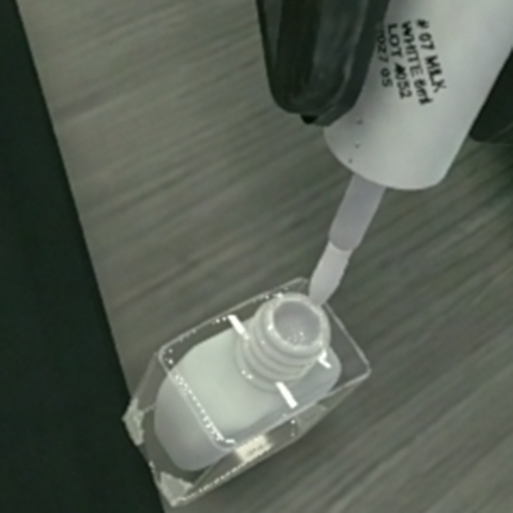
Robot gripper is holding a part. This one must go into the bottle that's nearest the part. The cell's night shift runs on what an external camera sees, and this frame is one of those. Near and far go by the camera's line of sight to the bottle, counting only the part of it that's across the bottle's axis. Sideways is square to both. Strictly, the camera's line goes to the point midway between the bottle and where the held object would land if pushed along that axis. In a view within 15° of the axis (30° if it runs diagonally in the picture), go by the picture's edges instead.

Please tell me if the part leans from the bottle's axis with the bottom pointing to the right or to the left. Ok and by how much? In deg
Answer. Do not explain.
Right, 10°

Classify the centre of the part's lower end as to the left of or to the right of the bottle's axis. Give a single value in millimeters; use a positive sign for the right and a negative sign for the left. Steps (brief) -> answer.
Bottom at (315, 301), bottle at (298, 322)
Gap along the axis ≈ 6.5 mm
Pushed straight in, it lands at (299, 322)
Its miss has a component of 0.7 px to the right
Scale that way ≈ 6.81 px/mm
Offset = 0.7 / 6.81 = 0.1 mm
Final answer: 0.1

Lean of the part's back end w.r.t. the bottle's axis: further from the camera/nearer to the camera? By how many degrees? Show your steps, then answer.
If it were straight, the part would be seen about 36° from end-on
It's seen about 48° from end-on
Its back end leans 48 - 36 = 12° further from the camera, so its bottom points nearer to the camera
Final answer: Further, 12°

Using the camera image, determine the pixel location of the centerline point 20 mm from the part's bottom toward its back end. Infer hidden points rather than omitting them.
(365, 191)

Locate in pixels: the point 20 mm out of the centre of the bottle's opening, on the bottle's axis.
(353, 252)

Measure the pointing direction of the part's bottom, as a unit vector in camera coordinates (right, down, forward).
[-0.25, 0.60, 0.76]

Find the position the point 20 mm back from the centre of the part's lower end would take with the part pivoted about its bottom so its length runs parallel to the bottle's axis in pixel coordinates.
(375, 225)

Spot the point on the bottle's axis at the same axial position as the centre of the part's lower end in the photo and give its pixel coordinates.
(314, 301)
